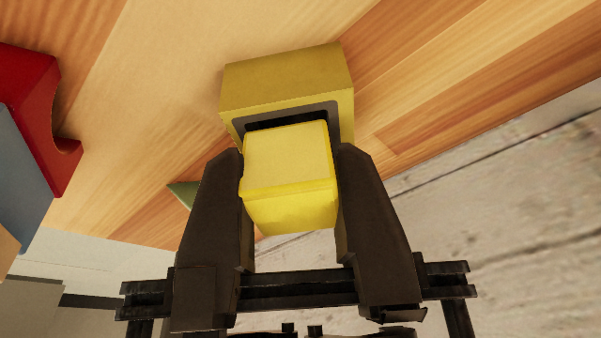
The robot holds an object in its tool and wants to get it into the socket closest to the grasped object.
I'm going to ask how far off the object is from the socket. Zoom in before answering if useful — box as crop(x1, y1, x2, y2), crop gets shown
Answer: crop(240, 70, 430, 260)
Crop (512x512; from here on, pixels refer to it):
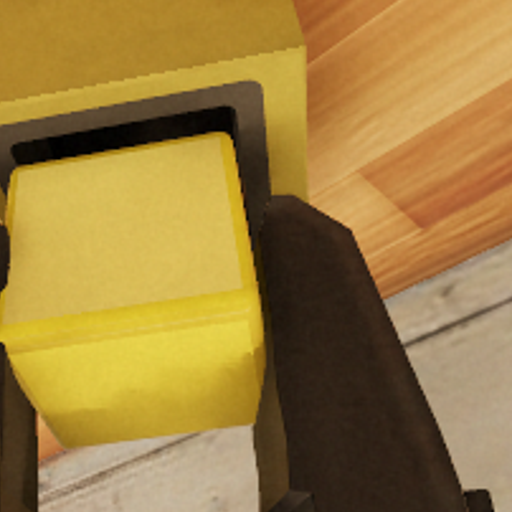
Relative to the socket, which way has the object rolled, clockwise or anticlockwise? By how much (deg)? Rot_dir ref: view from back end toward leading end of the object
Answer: 0°
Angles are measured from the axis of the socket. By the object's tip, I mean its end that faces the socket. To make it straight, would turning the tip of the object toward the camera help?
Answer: Yes
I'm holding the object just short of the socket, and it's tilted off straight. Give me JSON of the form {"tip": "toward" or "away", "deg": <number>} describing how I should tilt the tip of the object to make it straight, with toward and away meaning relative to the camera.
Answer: {"tip": "toward", "deg": 3}
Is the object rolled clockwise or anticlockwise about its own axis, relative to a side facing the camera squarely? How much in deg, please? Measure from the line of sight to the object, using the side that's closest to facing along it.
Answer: Anticlockwise, 10°
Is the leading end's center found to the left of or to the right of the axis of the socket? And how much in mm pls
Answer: Left, 1 mm
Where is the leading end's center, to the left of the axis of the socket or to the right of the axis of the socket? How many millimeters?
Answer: Left, 1 mm
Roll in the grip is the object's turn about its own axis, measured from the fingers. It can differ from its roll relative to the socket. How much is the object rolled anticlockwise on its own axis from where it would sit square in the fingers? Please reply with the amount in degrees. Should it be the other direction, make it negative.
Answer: 9
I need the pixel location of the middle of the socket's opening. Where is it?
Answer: (141, 196)
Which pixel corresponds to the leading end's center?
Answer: (138, 214)
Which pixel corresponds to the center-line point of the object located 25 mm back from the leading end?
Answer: (146, 360)
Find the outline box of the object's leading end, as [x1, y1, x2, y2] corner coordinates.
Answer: [8, 123, 248, 287]
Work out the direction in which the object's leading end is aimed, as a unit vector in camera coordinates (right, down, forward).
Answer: [-0.06, -0.77, 0.63]
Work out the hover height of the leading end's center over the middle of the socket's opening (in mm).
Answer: 3 mm
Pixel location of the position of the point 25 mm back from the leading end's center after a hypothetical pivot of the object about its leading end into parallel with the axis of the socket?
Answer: (149, 366)
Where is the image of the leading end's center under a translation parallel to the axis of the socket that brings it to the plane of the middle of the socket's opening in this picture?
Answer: (137, 198)
